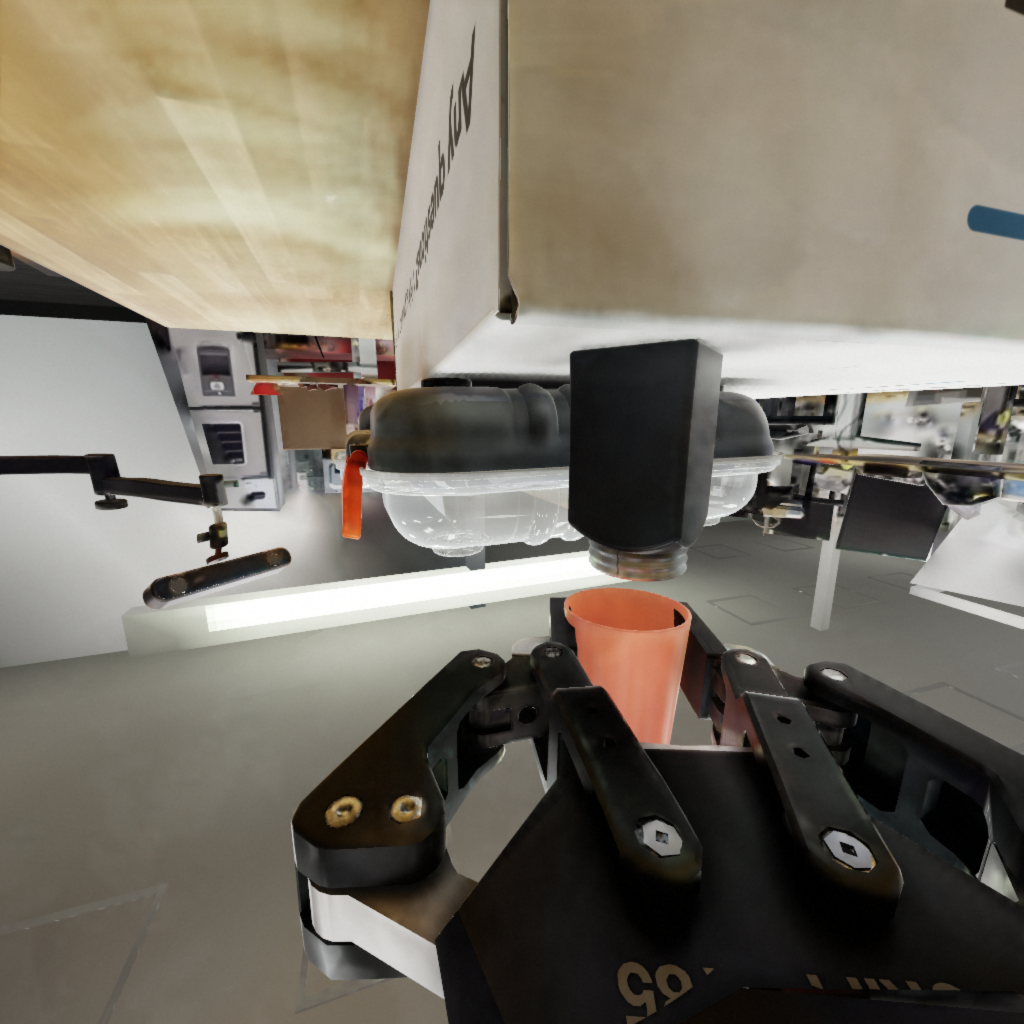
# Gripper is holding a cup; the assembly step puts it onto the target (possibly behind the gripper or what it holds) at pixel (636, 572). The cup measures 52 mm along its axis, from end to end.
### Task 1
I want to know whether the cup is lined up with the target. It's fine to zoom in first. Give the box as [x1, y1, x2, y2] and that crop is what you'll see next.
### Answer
[490, 540, 720, 770]
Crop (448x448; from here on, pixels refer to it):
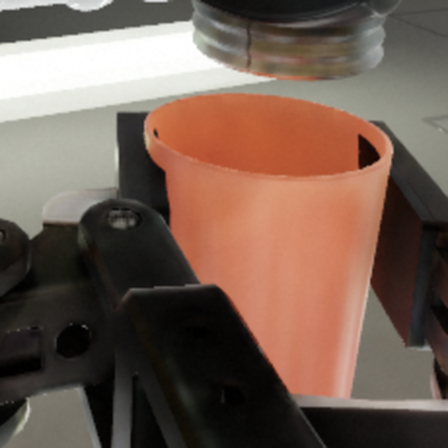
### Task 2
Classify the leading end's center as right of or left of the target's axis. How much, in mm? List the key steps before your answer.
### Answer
Leading end at (264, 127), target at (285, 63)
Gap along the axis ≈ 10.7 mm
Pushed straight on, it lands at (267, 67)
Its miss has a component of 17.7 px left
Scale that way ≈ 6.21 px/mm
Offset = 17.7 / 6.21 = 2.9 mm
Final answer: 2.9 mm left
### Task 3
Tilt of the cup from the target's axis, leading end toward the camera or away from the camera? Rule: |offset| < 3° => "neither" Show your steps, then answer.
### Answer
Leading end at (264, 127)
30 mm back along its center line: (258, 294)
If it were straight, that would be at (256, 286)
The difference has a component of 7.2 px toward the camera
At about 3.3 px/mm, that's 7.2 / 3.3 = 2.2 mm
Its rear end leans asin(2.2 / 30) = 4° that way, so its leading end points away from the camera
Final answer: Away
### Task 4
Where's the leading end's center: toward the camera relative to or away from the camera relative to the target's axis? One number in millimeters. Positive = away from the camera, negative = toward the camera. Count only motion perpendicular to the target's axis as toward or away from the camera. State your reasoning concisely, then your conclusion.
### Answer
Leading end at (264, 127), target at (285, 63)
Gap along the axis ≈ 10.7 mm
Pushed straight on, it lands at (267, 67)
Its miss has a component of 4.8 px toward the camera
Scale that way ≈ 1.96 px/mm
Offset = 4.8 / 1.96 = 2.4 mm
Final answer: -2.4
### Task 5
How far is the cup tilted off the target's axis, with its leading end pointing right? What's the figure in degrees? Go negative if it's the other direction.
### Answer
-1
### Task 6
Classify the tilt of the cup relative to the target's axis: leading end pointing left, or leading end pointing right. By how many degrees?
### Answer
1° left
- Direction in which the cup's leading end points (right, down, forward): [0.00, -0.99, -0.13]
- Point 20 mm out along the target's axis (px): (279, 173)
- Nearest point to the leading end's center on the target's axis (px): (282, 123)
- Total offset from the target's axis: 3.8 mm
